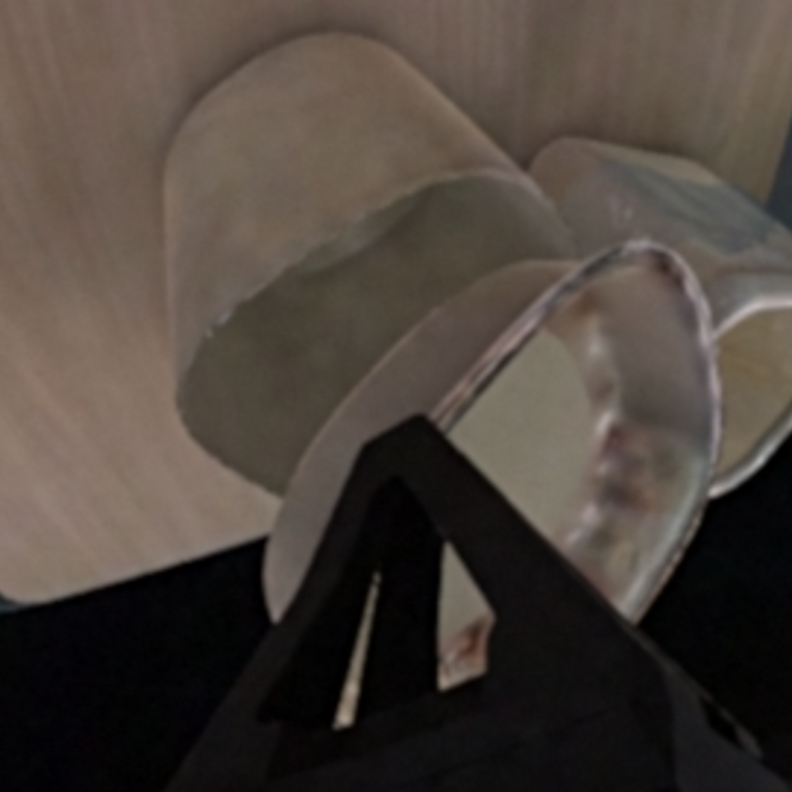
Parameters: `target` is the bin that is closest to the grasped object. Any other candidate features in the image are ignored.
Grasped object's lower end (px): [474, 494]
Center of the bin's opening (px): [411, 372]
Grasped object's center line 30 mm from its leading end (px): [553, 544]
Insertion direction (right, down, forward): [-0.42, -0.63, 0.66]
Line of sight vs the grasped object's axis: 56 degrees
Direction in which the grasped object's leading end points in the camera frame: [-0.69, -0.26, 0.68]
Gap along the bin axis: 58.4 mm
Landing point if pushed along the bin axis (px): [398, 352]
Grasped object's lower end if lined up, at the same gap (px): [485, 509]
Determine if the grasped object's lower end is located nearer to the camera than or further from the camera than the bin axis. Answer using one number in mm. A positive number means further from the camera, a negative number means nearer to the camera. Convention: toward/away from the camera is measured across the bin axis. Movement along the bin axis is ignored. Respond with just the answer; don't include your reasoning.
-12.7
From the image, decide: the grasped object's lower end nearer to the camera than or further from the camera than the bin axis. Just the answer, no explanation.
Nearer
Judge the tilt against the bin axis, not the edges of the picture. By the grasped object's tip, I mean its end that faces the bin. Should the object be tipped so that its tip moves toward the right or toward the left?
Its tip should move toward the right.
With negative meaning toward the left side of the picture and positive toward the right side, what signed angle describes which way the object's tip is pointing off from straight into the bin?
-24°
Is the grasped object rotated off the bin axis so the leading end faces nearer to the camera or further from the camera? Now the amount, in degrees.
Further, 11 degrees
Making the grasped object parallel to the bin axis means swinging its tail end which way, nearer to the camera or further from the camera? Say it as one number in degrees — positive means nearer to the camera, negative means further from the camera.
-11
